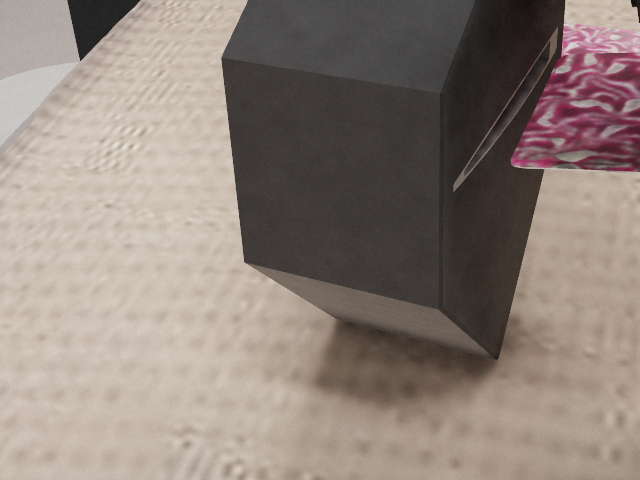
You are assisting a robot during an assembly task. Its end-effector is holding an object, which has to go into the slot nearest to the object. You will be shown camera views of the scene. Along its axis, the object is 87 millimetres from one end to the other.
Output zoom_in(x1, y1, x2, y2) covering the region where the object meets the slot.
zoom_in(370, 0, 640, 270)
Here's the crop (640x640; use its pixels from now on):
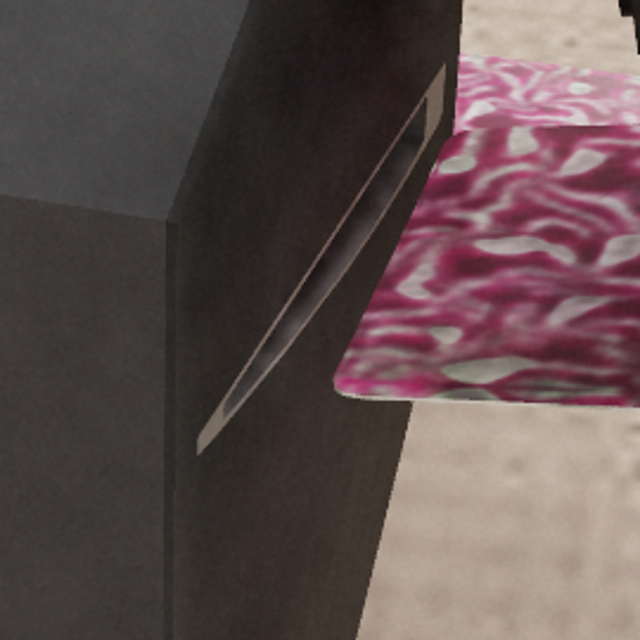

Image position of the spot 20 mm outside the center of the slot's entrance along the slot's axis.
(533, 297)

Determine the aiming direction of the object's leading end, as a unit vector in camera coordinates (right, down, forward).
[-0.92, -0.07, 0.38]

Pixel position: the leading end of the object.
(392, 253)

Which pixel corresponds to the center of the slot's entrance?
(333, 264)

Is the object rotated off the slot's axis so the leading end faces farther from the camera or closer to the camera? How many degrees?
closer, 1.2°

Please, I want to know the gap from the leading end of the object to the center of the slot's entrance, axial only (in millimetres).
6.0 mm

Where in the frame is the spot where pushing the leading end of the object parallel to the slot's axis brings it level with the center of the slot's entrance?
(333, 243)

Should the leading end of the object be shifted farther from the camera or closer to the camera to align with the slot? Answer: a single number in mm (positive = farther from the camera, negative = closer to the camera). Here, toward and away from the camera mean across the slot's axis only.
1.2

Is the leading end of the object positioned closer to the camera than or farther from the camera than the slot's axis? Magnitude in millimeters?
closer, 1.2 mm

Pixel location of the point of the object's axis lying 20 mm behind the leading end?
(602, 257)

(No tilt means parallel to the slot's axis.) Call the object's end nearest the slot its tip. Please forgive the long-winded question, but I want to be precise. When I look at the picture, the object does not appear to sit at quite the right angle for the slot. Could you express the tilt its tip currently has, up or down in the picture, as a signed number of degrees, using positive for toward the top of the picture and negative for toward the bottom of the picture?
-7.9°

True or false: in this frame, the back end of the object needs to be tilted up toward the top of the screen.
False
